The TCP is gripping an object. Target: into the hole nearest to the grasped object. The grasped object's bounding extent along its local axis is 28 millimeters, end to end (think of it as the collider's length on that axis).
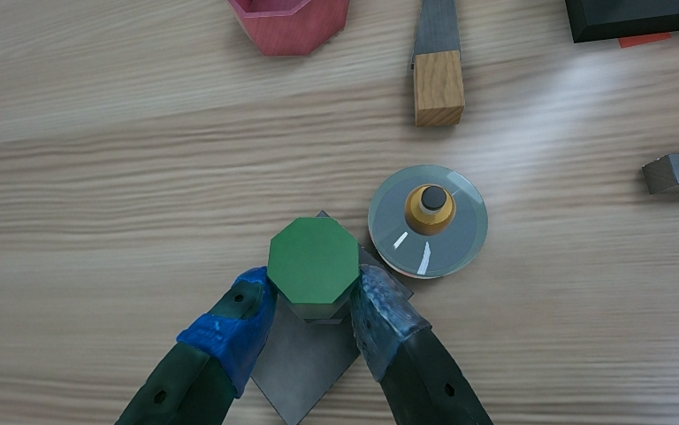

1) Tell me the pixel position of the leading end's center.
(315, 282)

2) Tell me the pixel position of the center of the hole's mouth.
(322, 283)

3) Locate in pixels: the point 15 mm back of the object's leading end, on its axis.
(315, 270)

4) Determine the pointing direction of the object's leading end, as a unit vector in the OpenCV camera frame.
[-0.06, 0.47, 0.88]

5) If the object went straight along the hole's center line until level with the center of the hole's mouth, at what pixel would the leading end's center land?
(322, 283)

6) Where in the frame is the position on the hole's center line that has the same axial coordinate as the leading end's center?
(315, 283)

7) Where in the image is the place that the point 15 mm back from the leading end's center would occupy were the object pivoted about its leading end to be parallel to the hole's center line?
(302, 282)

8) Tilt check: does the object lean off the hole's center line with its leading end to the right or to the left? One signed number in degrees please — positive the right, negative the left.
-14

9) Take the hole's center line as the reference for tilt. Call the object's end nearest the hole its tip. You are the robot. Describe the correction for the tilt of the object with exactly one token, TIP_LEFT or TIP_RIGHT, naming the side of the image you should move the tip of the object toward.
TIP_RIGHT

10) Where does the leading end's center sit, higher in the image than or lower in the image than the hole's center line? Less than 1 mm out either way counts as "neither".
neither

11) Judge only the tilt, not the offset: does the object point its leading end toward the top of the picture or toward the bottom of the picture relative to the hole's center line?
down
